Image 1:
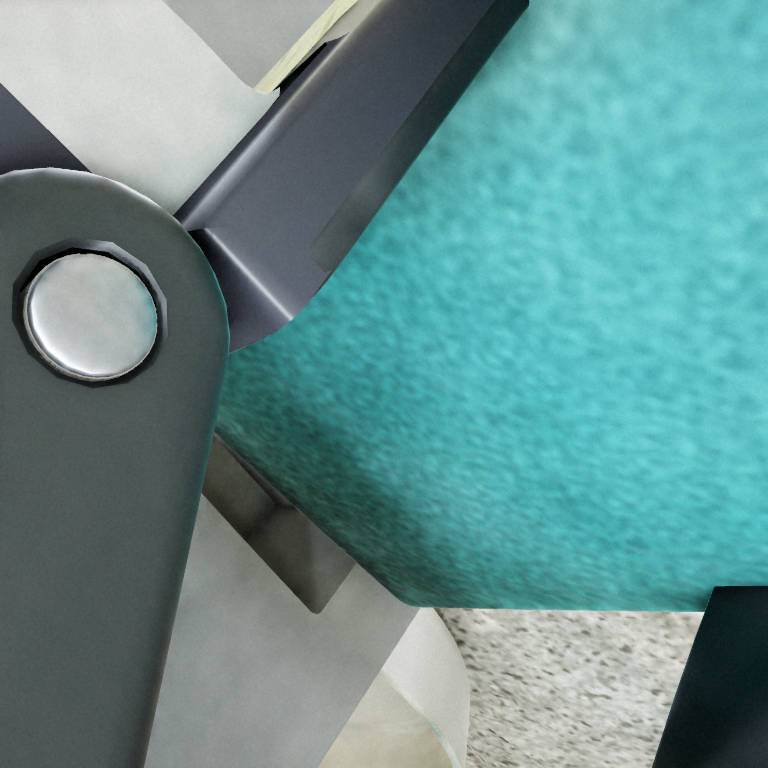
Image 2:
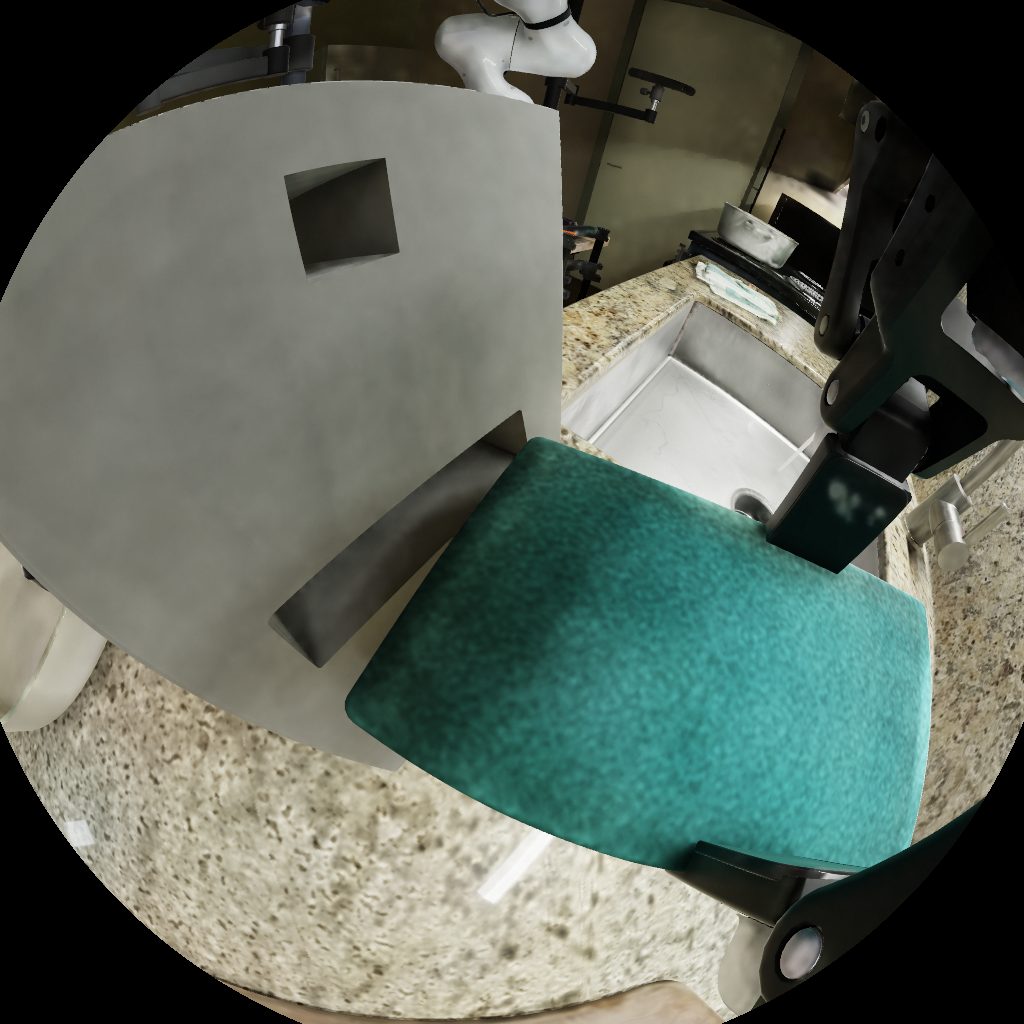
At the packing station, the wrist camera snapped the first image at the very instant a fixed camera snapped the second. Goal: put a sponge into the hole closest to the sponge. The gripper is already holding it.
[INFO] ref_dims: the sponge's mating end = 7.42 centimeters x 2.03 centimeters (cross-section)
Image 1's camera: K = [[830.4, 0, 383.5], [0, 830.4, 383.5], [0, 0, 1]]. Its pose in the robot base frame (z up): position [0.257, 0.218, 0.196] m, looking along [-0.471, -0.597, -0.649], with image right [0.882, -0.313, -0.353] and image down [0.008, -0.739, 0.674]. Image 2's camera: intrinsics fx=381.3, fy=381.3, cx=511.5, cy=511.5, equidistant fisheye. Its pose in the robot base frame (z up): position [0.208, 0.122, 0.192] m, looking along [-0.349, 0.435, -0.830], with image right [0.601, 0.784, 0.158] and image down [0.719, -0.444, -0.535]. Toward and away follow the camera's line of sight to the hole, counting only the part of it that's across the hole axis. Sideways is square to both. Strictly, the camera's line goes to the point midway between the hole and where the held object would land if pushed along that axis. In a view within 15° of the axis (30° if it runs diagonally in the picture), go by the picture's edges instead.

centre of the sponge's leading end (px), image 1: (280, 422)
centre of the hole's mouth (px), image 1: (222, 427)
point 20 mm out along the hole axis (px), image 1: (292, 432)
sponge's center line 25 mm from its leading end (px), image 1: (374, 391)
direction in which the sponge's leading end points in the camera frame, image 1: [-0.60, 0.20, 0.78]
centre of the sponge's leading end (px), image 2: (454, 563)
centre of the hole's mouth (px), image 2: (427, 522)
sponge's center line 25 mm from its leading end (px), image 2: (569, 615)
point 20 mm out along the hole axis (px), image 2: (502, 567)
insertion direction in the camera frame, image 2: [-0.80, -0.41, 0.43]
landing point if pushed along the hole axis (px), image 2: (423, 542)
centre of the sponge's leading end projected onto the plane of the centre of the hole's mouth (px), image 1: (248, 420)

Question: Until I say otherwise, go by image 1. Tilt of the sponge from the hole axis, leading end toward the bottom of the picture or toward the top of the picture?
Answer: down

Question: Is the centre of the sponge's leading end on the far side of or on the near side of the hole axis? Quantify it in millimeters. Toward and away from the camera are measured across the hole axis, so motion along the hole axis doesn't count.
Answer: 4.7 mm to the far side

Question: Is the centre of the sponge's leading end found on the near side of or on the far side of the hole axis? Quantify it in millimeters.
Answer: 4.7 mm to the far side

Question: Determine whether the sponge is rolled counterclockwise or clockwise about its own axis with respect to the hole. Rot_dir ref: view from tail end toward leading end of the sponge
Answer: counterclockwise

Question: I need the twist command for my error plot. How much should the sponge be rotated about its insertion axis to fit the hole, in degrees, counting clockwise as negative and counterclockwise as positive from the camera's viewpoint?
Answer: -3°

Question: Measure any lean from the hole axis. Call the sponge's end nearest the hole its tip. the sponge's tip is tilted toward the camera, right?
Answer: no

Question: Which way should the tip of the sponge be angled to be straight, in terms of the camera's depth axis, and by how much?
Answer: Toward the camera, 4°

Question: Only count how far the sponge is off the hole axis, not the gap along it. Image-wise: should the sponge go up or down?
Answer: Down

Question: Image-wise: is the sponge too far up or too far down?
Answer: Too far up
